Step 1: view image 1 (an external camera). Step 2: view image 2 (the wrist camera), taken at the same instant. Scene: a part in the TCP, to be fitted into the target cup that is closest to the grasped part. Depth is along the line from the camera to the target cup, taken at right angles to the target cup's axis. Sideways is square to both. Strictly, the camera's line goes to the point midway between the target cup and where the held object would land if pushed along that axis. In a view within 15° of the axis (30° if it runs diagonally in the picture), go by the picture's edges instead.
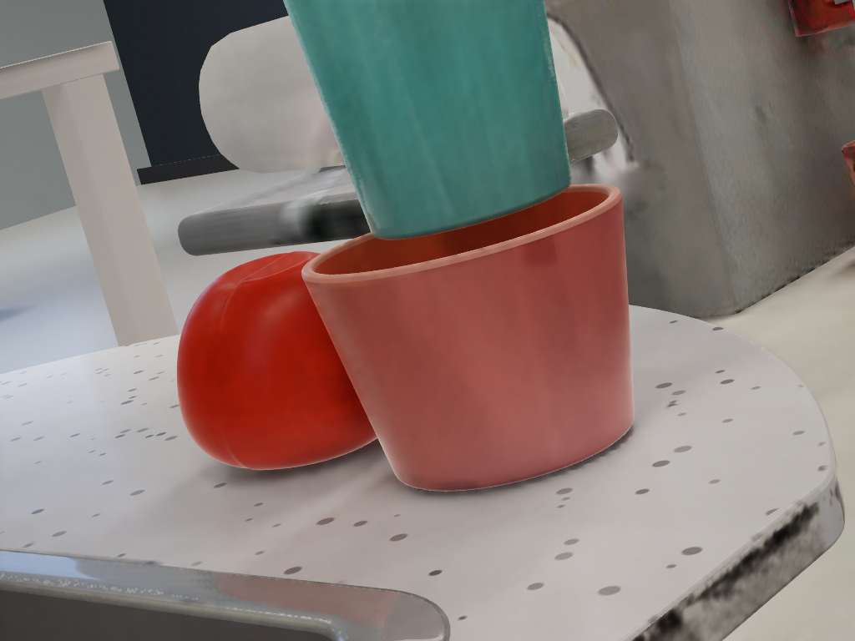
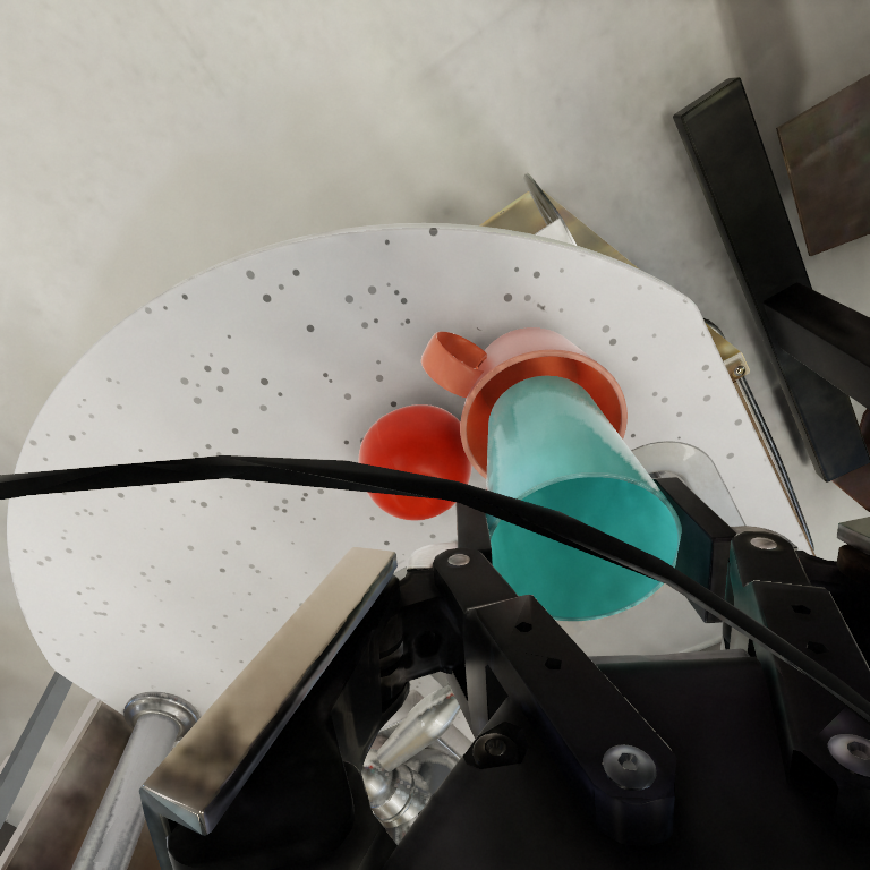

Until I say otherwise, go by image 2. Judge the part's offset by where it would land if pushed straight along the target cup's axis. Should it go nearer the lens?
No
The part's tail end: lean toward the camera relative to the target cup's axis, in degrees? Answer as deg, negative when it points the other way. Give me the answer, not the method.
-1
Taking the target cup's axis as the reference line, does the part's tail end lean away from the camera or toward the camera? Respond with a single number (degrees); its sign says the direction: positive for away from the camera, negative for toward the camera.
1
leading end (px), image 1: (472, 211)
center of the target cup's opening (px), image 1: (459, 227)
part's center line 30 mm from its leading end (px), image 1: (428, 46)
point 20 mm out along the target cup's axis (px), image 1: (431, 118)
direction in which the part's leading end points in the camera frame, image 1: [0.26, 0.95, 0.19]
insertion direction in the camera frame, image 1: [0.25, 0.95, 0.20]
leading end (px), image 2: (542, 422)
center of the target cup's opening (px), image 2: (543, 428)
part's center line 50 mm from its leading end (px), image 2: (569, 515)
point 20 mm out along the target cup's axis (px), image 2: (553, 459)
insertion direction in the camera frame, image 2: [0.00, -0.51, 0.86]
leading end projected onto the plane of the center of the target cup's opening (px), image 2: (541, 420)
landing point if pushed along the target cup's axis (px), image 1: (475, 222)
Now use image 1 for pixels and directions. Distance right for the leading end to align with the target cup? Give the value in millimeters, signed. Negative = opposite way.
-3.1
